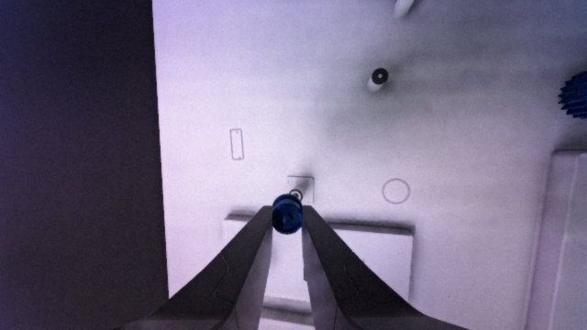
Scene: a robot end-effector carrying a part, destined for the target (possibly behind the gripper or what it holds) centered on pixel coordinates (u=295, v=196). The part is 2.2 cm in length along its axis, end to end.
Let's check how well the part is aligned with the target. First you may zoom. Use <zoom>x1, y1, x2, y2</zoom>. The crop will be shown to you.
<zoom>250, 140, 350, 240</zoom>
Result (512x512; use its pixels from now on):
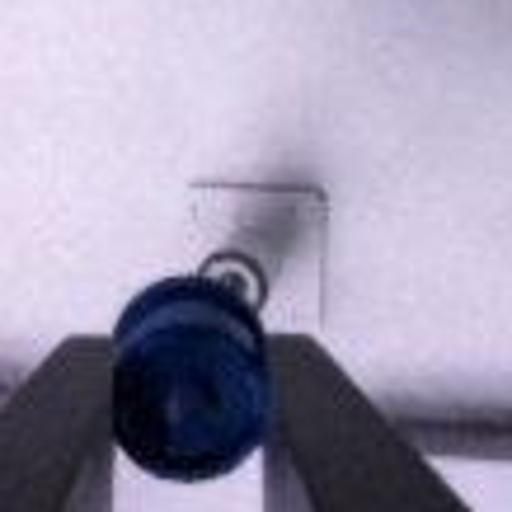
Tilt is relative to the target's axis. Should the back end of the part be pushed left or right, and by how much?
Left, 12°
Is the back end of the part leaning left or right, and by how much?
Right, 12°
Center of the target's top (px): (229, 290)
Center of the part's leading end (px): (189, 349)
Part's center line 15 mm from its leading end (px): (188, 406)
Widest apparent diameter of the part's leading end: 157 px
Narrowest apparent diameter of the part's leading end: 151 px
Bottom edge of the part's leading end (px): (189, 425)
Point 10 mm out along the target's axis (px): (211, 315)
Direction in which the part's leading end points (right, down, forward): [-0.03, -0.11, 0.99]
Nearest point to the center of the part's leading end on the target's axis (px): (190, 344)
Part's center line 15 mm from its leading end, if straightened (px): (149, 405)
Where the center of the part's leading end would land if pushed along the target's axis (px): (227, 294)
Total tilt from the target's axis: 12°
